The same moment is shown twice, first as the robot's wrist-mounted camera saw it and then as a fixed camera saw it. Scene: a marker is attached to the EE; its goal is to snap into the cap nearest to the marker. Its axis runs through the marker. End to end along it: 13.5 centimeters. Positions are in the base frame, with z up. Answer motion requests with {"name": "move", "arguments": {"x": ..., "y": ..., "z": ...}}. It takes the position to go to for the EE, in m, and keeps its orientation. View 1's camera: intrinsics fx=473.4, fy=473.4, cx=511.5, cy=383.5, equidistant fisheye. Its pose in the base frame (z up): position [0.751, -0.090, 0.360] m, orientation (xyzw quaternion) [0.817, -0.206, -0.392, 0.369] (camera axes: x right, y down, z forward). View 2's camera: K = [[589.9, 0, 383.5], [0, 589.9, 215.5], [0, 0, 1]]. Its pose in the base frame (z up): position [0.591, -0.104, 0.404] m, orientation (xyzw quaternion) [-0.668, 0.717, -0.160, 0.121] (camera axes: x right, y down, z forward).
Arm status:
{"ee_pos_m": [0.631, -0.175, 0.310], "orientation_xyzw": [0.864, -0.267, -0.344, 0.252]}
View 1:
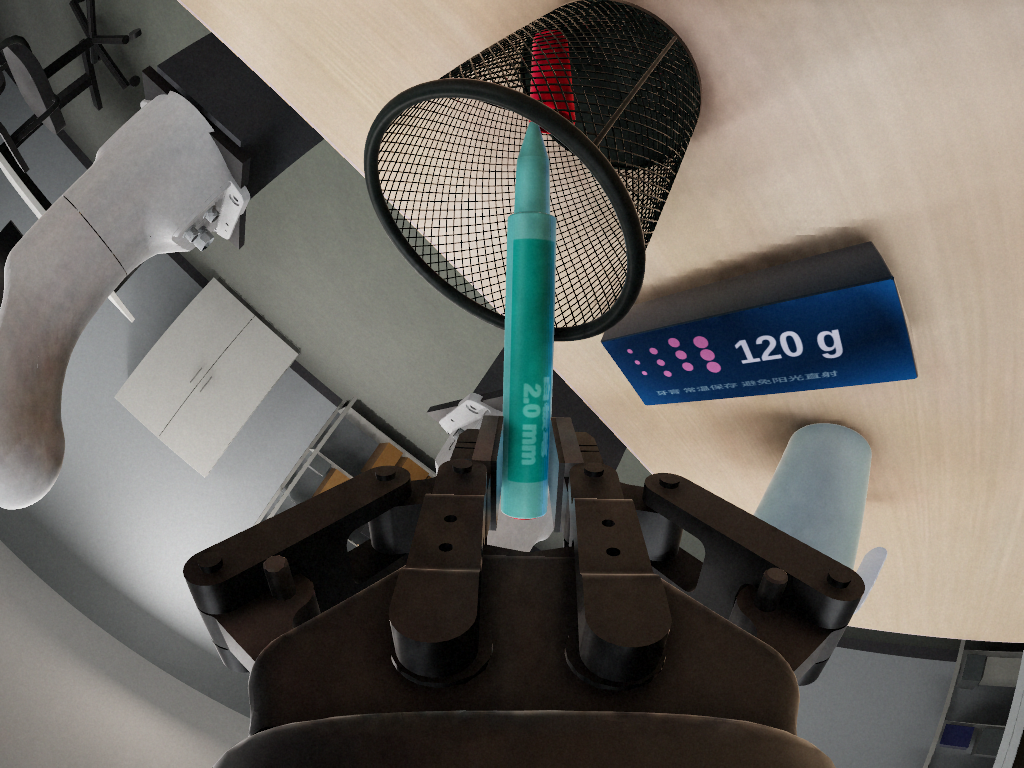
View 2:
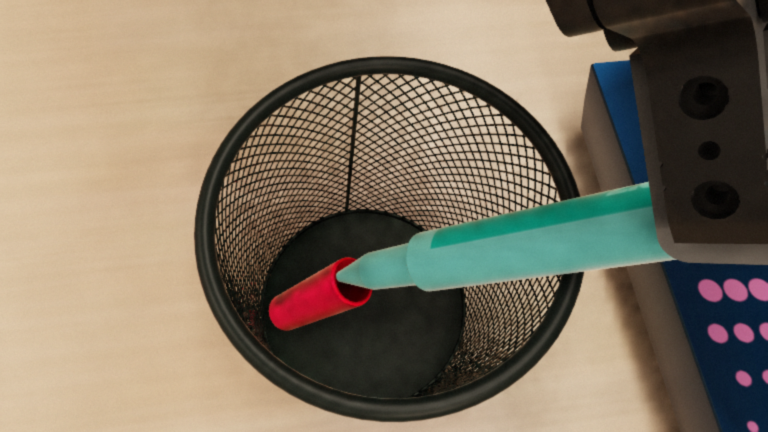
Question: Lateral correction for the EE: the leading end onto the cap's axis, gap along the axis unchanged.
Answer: {"name": "move", "arguments": {"x": 0.632, "y": -0.181, "z": 0.305}}
